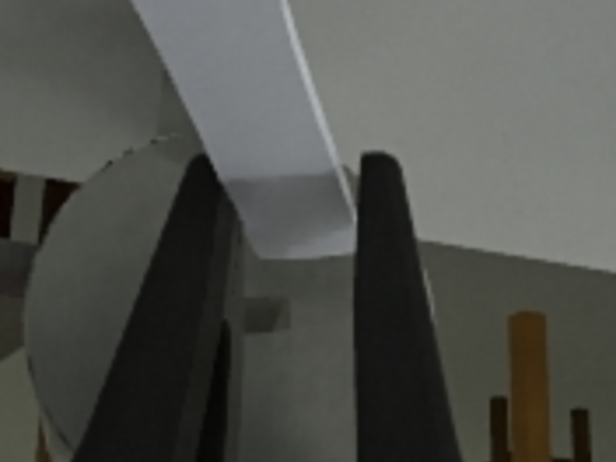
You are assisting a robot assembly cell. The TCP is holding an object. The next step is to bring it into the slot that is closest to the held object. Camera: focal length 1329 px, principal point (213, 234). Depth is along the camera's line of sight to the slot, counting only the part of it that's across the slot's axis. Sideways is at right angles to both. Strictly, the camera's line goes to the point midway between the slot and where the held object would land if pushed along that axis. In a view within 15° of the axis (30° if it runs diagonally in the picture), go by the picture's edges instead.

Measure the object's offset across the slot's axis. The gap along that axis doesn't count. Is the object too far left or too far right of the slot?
right
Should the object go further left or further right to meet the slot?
left
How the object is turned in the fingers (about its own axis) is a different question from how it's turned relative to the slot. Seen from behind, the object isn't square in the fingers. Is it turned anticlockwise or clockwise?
anticlockwise
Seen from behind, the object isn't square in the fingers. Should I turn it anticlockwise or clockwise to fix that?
clockwise
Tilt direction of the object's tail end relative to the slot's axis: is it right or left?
left
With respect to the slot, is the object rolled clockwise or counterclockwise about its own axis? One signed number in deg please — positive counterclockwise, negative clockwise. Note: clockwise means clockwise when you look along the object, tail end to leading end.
-1
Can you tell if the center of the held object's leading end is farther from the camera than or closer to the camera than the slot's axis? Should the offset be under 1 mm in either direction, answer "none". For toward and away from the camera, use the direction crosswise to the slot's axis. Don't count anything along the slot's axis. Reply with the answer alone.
farther
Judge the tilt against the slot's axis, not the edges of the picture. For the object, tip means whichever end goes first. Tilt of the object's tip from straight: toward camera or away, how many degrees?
Away, 9°
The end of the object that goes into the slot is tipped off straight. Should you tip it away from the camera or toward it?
toward
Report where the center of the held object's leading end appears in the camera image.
(310, 250)
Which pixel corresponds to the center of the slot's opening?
(231, 316)
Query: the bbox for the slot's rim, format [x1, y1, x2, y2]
[172, 294, 290, 336]
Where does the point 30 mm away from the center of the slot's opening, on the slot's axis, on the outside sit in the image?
(258, 237)
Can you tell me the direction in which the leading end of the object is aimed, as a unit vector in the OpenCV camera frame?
[0.13, 0.23, 0.96]
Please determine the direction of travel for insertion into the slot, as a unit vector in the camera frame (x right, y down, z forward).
[-0.08, 0.32, 0.94]
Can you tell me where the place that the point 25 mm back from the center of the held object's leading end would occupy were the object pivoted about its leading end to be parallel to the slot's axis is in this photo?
(346, 173)
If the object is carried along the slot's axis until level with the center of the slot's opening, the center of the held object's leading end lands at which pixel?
(301, 269)
